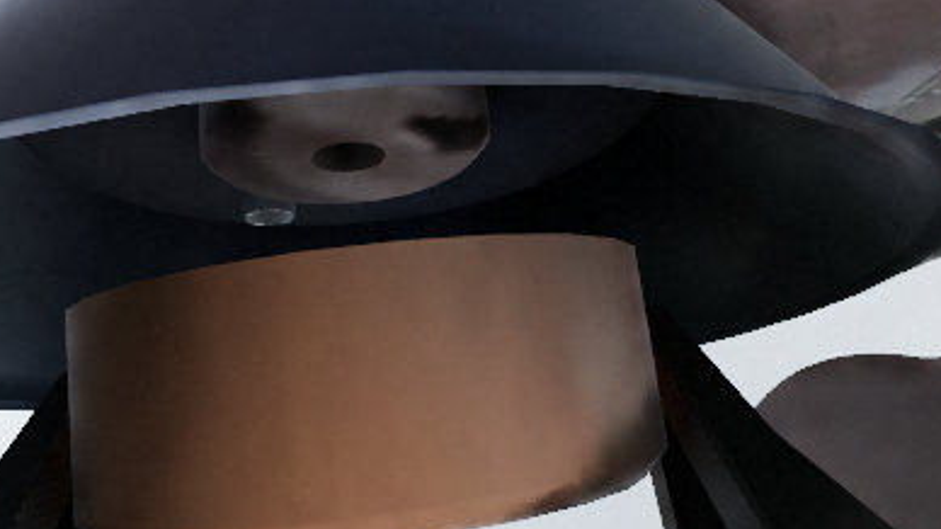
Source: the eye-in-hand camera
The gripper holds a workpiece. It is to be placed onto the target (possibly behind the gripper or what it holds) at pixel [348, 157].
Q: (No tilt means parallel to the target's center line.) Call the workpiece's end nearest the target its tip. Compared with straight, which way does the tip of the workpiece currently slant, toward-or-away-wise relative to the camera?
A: Toward the camera
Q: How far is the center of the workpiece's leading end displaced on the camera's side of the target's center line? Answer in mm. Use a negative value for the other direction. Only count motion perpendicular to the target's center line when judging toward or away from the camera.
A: +6.8
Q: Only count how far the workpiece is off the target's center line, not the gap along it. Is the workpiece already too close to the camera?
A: Yes
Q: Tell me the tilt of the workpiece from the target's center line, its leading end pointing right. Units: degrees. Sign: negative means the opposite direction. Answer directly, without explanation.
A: -2
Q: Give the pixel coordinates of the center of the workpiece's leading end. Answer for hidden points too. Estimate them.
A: (359, 291)
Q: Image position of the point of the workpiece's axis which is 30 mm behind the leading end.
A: (378, 473)
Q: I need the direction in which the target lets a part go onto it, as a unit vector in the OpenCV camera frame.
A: [-0.10, -0.94, 0.32]
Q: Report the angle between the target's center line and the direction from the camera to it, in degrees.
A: 67°
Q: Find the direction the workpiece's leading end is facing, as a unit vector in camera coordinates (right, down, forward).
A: [-0.12, -0.97, 0.19]
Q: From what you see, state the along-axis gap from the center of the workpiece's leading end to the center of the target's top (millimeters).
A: 27.5 mm
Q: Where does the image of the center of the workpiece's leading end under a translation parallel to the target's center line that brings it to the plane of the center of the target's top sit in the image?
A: (347, 142)
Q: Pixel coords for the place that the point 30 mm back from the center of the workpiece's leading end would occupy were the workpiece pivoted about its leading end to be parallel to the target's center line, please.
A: (374, 475)
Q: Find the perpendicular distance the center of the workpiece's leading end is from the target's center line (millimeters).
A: 6.8 mm
